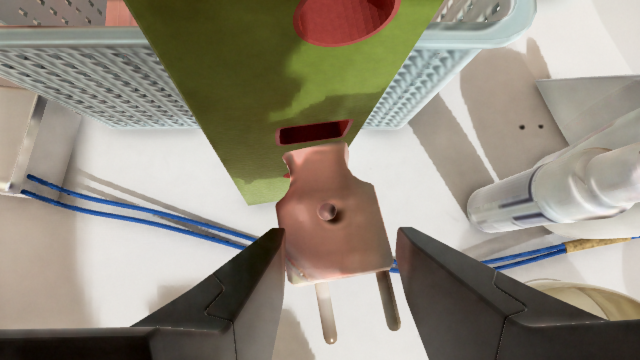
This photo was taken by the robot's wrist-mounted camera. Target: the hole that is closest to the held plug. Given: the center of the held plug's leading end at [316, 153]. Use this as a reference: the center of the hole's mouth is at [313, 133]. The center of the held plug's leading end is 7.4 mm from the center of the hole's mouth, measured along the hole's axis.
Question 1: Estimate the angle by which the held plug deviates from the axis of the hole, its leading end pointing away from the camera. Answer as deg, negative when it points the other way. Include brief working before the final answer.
If it were straight, the held plug would be seen about 75° from end-on
It's seen about 65° from end-on
Its back end leans 75 - 65 = 10° nearer to the camera, so its leading end points further from the camera
So: 10
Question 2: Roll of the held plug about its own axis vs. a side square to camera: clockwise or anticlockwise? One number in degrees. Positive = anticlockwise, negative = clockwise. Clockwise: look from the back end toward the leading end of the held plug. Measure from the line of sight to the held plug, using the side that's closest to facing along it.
5
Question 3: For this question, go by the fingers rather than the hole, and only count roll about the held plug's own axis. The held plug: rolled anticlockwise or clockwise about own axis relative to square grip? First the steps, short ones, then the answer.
Across its leading end, its midline runs from [285, 159] to [347, 146]
Square in the fingers, that would run from [284, 157] to [347, 148]
So it's rolled about 10° anticlockwise
So: Anticlockwise
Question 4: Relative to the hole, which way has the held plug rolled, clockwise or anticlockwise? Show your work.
Across its leading end, its midline runs from [285, 159] to [347, 146]
Matched to the hole, that would run from [284, 156] to [347, 149]
So it's rolled about 14° anticlockwise
So: Anticlockwise
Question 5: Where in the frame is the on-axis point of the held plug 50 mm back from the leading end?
[343, 304]
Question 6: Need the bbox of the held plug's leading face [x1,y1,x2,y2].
[279, 136, 349, 167]
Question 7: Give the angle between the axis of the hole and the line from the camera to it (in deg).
71 deg
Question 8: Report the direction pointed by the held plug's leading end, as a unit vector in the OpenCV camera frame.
[-0.17, -0.92, 0.36]
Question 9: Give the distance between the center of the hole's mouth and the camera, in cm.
12.3 cm
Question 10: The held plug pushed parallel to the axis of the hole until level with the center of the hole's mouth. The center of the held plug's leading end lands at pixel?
[312, 132]
